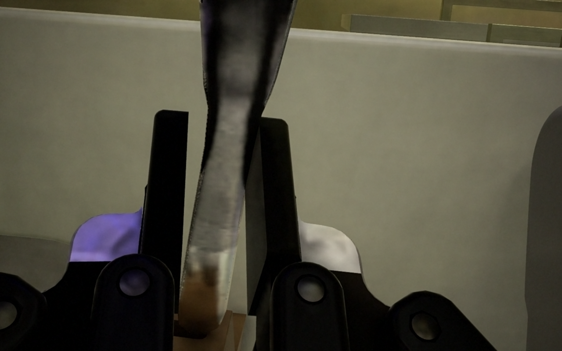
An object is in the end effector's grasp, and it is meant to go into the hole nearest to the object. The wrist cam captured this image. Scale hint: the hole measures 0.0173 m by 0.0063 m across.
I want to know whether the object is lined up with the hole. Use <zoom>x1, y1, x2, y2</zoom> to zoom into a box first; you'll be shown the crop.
<zoom>110, 151, 310, 351</zoom>
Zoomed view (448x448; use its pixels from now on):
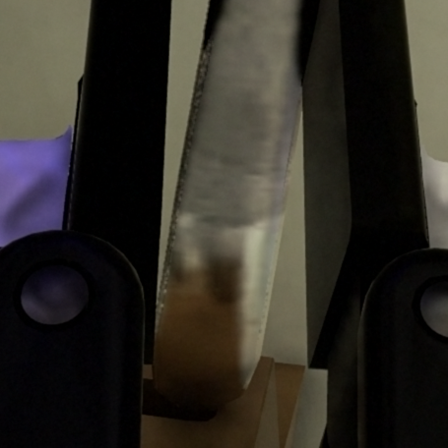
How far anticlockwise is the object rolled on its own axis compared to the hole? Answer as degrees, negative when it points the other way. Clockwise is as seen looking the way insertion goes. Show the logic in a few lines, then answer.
Across its leading end, its midline runs from [171, 399] to [222, 403]
Matched to the hole, that would run from [171, 396] to [221, 406]
So it's rolled about 8° anticlockwise
So: 8
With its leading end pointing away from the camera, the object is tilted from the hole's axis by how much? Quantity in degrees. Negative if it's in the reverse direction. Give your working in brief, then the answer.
Leading end at [196, 401]
50 mm back along its center line: [223, 239]
If it were straight, that would be at [168, 197]
The difference has a component of 46.7 px nearer to the camera
At about 6.12 px/mm, that's 46.7 / 6.12 = 7.6 mm
Its rear end leans asin(7.6 / 50) = 9° that way, so its leading end points further from the camera
So: 9
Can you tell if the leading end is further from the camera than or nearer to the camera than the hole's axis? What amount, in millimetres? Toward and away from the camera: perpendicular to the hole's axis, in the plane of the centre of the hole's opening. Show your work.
Leading end at [196, 401], hole at [164, 399]
Gap along the axis ≈ 1.1 mm
Pushed straight in, it lands at [197, 405]
Its miss has a component of 12.4 px nearer to the camera
Scale that way ≈ 5.59 px/mm
Offset = 12.4 / 5.59 = 2.2 mm
So: 2.2 mm nearer
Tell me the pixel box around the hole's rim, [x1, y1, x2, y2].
[108, 377, 219, 421]
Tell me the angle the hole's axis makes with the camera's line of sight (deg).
32
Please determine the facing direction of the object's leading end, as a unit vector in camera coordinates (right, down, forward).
[-0.17, 0.61, 0.77]
